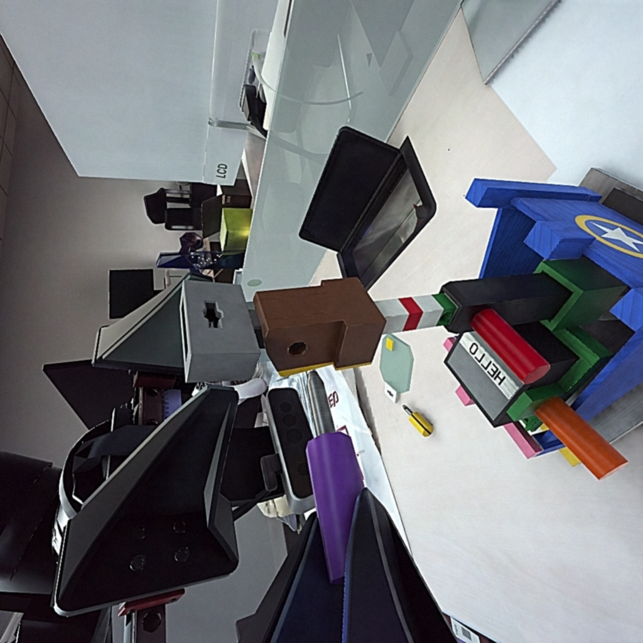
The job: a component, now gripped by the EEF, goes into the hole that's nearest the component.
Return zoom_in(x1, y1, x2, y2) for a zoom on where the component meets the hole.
zoom_in(260, 300, 390, 430)
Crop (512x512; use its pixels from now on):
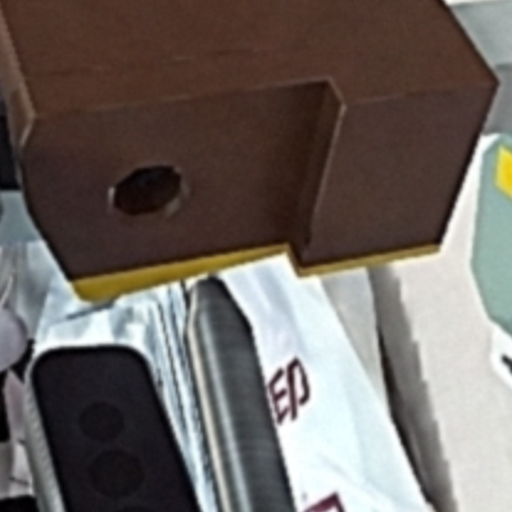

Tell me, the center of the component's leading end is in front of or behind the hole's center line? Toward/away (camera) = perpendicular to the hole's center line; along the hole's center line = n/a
Behind

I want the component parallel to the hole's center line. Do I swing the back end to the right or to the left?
Right

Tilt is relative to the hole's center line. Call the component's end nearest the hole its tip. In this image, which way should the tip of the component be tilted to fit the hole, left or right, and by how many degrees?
Left, 8 degrees

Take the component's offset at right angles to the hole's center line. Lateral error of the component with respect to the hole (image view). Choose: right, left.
Right

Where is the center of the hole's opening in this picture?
[148, 195]

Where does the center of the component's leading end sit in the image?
[206, 286]

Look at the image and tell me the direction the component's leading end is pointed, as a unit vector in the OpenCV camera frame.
[-0.20, -0.70, 0.69]

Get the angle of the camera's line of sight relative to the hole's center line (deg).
51

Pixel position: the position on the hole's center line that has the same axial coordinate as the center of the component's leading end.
[180, 275]

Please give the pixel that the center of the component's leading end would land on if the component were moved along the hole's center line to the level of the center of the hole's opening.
[174, 207]
